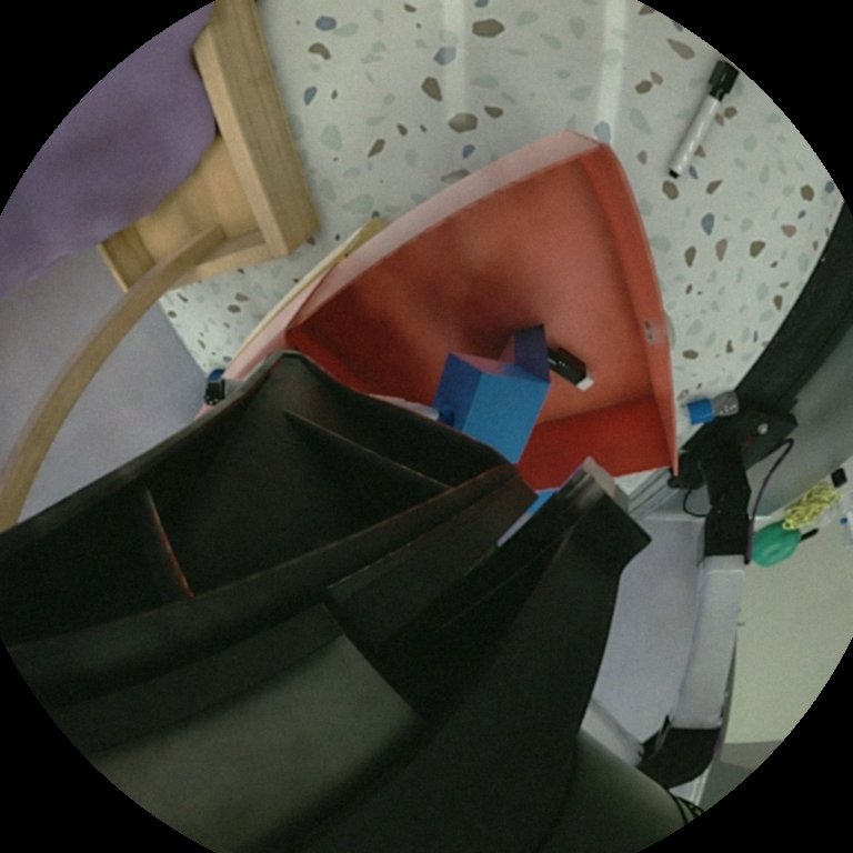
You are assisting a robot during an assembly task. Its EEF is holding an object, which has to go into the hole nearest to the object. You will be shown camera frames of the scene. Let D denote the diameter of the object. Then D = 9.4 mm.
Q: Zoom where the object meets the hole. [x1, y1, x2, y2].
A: [390, 340, 510, 460]
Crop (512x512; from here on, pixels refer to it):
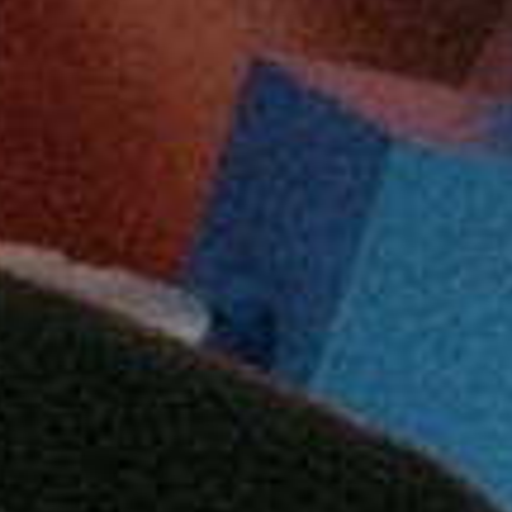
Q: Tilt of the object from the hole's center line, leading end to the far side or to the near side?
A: Far side
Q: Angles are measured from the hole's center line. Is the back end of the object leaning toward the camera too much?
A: Yes
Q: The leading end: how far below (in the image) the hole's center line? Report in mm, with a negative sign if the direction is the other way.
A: -2
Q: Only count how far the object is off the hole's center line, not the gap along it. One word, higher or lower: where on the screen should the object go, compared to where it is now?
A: lower
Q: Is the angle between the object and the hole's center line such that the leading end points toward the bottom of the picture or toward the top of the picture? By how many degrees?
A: 1.9 deg down
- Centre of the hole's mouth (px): (243, 340)
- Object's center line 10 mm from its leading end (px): (156, 313)
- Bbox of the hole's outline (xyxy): [210, 281, 278, 398]
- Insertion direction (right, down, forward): [0.85, 0.02, 0.53]
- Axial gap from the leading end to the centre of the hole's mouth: 2 mm
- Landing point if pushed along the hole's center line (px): (244, 321)
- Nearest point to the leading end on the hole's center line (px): (225, 339)
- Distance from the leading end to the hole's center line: 2 mm
